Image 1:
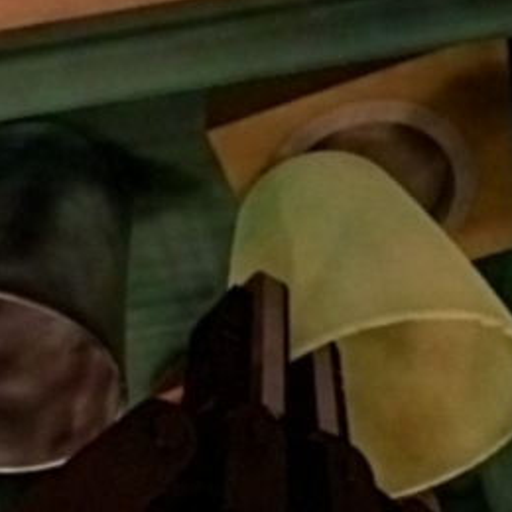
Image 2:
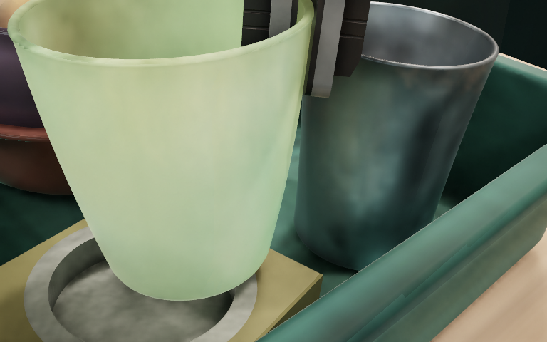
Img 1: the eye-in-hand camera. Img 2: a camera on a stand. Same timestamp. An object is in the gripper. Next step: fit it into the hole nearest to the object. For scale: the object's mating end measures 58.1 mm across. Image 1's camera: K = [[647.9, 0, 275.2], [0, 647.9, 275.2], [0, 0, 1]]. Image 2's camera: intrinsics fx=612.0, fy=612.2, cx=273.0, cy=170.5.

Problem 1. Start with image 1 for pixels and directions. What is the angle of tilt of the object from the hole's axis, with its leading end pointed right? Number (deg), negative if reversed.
-4
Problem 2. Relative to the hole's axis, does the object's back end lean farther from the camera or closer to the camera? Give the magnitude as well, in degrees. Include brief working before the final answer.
Leading end at [316, 216]
50 mm back along its center line: [353, 327]
If it were straight, that would be at [337, 321]
The difference has a component of 10.4 px farther from the camera
At about 2.54 px/mm, that's 10.4 / 2.54 = 4.1 mm
Its back end leans asin(4.1 / 50) = 5° that way, so its leading end points closer to the camera
So: Farther, 5°
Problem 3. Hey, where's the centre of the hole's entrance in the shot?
[368, 200]
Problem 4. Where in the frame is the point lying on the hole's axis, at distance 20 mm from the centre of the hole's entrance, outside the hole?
[379, 236]
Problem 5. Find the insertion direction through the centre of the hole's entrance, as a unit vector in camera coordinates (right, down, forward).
[-0.07, -0.65, 0.76]
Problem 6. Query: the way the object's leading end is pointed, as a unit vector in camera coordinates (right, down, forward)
[-0.16, -0.68, 0.71]
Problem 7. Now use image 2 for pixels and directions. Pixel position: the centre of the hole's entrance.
[144, 281]
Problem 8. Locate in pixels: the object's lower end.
[190, 248]
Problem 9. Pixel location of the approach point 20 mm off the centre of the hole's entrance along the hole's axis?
[144, 231]
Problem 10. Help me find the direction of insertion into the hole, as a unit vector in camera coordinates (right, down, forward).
[-0.10, 0.85, 0.52]
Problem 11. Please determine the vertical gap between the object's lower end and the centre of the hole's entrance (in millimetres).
4.7 mm
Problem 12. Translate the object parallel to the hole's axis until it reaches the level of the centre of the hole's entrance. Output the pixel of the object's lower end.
[190, 258]
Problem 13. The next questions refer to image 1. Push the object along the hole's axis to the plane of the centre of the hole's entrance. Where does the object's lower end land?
[314, 208]
